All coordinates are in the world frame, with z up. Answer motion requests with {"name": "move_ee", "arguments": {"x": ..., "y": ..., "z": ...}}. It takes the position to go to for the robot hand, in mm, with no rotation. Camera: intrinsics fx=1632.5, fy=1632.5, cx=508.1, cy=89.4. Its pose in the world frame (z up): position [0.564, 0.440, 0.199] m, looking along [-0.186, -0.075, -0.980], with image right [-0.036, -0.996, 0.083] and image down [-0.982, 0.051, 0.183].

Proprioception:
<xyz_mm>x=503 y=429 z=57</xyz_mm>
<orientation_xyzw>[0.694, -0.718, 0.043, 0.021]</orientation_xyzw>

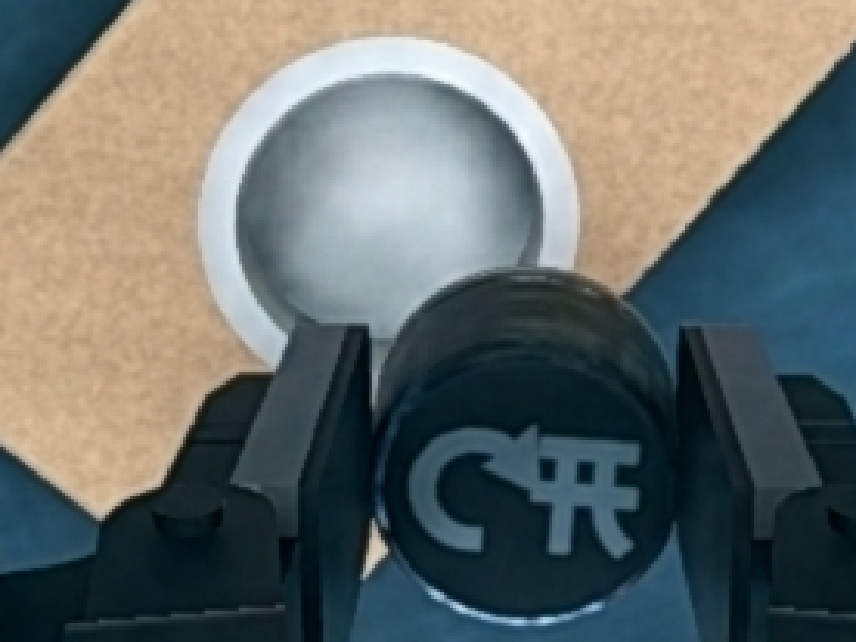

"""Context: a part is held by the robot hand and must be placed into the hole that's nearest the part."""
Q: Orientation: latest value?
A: [0.694, -0.718, 0.043, 0.021]
